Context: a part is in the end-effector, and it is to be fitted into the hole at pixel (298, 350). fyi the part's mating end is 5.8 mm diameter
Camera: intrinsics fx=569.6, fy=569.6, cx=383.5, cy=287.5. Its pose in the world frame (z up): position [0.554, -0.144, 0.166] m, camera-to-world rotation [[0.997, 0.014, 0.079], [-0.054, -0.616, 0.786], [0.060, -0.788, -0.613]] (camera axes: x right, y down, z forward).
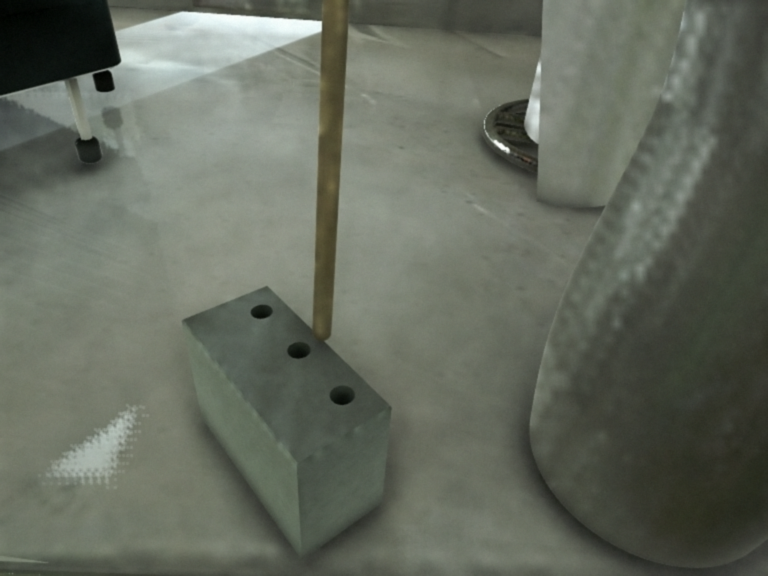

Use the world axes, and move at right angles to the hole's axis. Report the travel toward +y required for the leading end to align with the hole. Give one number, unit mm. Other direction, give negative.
-5
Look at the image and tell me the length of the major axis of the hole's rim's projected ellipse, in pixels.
24
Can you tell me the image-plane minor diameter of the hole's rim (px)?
16
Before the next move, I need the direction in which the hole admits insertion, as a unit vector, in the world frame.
[0.00, 0.00, -1.00]
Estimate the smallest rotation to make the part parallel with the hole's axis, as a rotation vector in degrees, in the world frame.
[6, -2, 0]
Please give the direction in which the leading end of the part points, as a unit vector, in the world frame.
[-0.04, -0.10, -0.99]
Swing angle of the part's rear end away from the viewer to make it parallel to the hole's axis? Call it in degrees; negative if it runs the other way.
-5
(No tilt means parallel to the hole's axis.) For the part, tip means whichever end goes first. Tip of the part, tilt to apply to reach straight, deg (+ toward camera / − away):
-5°
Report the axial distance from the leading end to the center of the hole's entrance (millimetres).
1
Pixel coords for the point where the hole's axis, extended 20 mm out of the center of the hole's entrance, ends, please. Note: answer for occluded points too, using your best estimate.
[296, 297]
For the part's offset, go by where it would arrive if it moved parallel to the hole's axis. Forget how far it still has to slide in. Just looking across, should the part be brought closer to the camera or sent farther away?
closer
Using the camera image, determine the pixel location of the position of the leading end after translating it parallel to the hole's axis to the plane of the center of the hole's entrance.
[321, 338]
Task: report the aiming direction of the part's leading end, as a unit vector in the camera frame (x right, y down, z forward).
[-0.09, 0.84, 0.53]
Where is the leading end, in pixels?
[321, 336]
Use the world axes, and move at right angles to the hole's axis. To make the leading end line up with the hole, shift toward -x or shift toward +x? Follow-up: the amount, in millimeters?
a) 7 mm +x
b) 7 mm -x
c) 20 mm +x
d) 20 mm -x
b
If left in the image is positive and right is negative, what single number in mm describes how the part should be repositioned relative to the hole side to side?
+7 mm
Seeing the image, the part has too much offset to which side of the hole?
The right
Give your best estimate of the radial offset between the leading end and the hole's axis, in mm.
8
